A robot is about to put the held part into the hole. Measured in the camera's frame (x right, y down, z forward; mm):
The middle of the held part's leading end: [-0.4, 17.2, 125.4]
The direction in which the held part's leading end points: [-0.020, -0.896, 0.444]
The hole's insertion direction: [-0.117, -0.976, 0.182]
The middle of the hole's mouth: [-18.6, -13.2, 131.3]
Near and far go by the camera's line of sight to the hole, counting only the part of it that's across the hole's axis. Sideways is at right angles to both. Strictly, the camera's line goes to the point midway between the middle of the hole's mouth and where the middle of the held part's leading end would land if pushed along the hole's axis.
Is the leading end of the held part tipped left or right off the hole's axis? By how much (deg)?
6.2° right

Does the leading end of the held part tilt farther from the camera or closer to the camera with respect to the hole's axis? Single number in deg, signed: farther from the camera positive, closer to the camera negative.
+15.6

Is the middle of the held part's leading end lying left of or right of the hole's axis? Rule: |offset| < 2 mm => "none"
right

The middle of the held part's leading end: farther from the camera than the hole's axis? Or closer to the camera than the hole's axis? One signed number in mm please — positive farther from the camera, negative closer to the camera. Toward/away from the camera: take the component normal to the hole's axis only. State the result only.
-1
